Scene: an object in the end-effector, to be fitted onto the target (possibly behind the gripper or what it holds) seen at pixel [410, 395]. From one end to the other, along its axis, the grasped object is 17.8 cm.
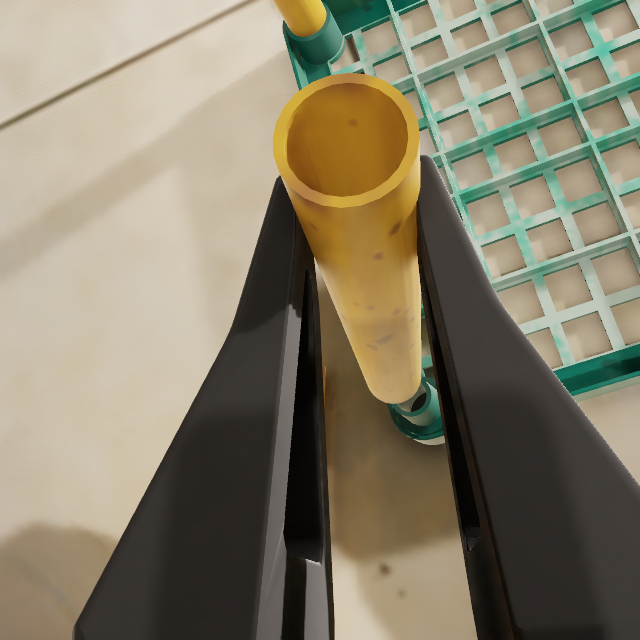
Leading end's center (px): (393, 376)
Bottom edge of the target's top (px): (411, 417)
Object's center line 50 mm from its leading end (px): (387, 346)
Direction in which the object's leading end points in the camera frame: [0.13, 0.25, 0.96]
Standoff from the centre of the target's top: 15.1 mm
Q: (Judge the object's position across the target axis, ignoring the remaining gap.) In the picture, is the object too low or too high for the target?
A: It's too high in the picture.
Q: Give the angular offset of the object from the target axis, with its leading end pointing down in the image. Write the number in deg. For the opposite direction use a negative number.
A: -1
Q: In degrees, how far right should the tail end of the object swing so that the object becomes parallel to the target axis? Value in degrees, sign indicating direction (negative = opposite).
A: -12
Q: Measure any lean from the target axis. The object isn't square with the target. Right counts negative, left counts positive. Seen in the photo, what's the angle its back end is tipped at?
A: -12°
